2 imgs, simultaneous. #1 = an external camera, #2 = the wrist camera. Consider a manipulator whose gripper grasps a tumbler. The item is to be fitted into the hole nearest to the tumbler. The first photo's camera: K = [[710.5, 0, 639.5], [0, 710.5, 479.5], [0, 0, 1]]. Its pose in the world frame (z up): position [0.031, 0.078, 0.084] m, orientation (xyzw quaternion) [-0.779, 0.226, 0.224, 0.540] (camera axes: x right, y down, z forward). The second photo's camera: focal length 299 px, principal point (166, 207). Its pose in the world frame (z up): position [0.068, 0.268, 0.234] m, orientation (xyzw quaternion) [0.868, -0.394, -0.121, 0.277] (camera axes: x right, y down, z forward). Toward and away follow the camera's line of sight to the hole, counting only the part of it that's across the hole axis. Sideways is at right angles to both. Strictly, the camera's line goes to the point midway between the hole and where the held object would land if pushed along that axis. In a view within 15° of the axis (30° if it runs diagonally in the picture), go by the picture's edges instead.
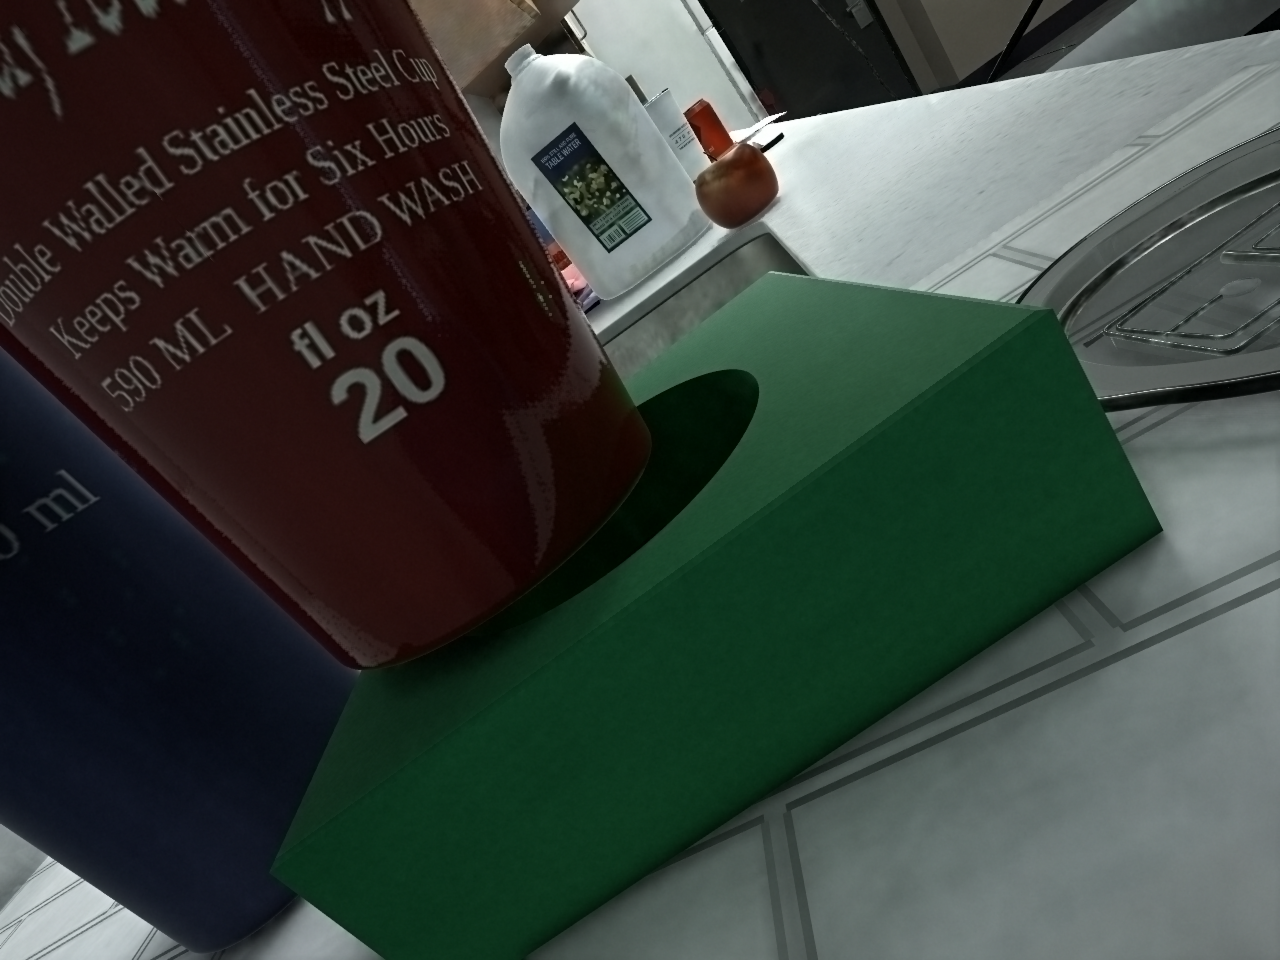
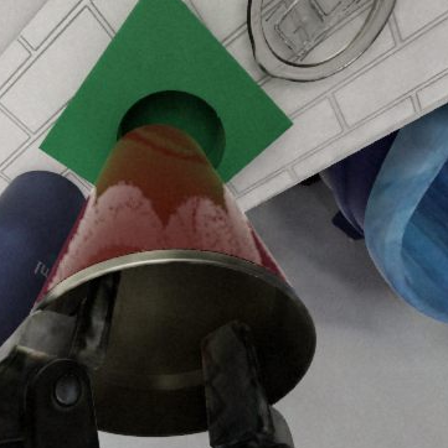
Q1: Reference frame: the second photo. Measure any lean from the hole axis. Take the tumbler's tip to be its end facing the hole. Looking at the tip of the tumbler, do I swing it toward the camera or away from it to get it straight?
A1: Toward
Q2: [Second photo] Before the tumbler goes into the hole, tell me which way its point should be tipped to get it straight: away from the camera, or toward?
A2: Toward
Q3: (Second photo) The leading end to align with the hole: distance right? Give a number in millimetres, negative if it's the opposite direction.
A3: 9.7
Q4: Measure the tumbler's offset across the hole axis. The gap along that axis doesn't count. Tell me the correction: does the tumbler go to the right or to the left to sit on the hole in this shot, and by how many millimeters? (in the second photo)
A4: To the right, 9.7 millimeters
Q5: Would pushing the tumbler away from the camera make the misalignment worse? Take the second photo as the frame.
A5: Yes
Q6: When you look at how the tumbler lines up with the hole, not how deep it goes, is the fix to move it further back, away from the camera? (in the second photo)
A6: No
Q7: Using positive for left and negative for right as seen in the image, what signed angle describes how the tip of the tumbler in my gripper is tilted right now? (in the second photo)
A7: 3°
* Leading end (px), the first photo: (501, 538)
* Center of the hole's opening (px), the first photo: (595, 489)
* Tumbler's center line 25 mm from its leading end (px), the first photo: (419, 431)
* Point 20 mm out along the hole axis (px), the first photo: (530, 410)
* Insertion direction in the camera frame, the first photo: [0.59, 0.74, 0.32]
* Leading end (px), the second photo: (157, 172)
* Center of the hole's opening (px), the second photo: (170, 146)
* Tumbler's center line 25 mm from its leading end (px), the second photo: (158, 189)
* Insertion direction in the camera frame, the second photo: [-0.01, -0.58, 0.82]
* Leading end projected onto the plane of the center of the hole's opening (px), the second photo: (157, 169)
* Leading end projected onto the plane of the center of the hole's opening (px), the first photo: (517, 555)
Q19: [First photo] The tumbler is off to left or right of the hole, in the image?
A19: Left
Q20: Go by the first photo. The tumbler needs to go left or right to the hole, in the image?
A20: Right
